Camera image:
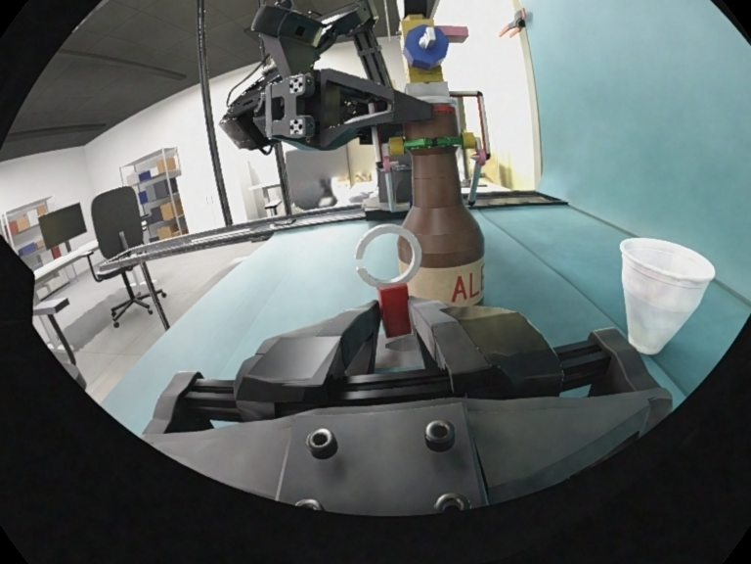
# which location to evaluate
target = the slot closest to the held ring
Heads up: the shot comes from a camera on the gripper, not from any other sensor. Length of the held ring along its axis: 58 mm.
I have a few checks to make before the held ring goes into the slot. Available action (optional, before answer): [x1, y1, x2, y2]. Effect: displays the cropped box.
[310, 200, 490, 380]
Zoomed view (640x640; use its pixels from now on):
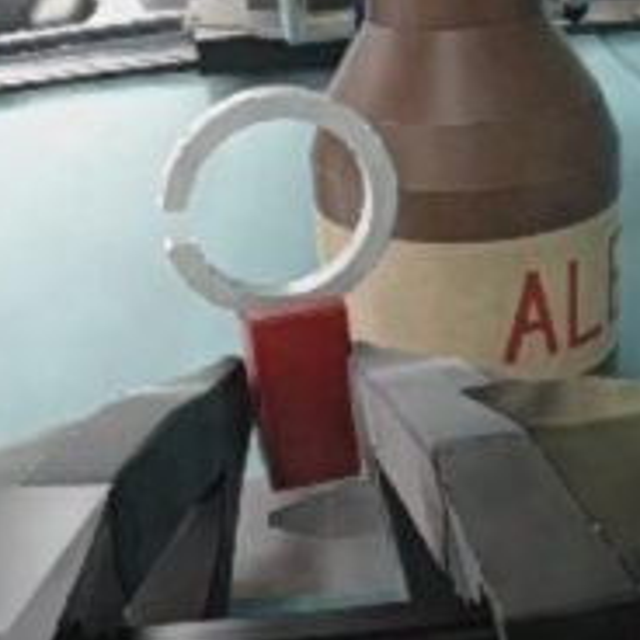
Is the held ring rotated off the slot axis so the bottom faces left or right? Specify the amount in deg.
0°
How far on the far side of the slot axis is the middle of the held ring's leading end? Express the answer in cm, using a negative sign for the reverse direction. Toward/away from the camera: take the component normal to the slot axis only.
0.8
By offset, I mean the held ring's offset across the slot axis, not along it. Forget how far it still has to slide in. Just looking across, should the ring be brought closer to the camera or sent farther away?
closer
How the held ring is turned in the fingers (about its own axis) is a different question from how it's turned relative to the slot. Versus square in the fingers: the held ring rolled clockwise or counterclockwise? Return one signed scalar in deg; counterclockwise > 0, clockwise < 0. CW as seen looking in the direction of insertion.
9
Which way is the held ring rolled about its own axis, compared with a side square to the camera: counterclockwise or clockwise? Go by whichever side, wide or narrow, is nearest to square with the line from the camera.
counterclockwise
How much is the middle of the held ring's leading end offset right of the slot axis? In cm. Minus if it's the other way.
-0.8
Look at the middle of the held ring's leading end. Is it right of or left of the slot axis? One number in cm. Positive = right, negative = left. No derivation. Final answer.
-0.8
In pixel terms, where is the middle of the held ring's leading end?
[310, 468]
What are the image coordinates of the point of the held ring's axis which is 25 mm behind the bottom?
[293, 320]
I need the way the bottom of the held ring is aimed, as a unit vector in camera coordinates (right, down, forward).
[0.13, 0.90, 0.42]
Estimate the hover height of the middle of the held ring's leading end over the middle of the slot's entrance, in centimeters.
0.3
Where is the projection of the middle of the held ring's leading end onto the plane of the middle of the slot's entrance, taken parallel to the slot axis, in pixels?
[312, 484]
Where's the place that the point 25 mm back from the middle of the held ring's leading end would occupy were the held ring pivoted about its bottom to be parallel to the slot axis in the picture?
[294, 317]
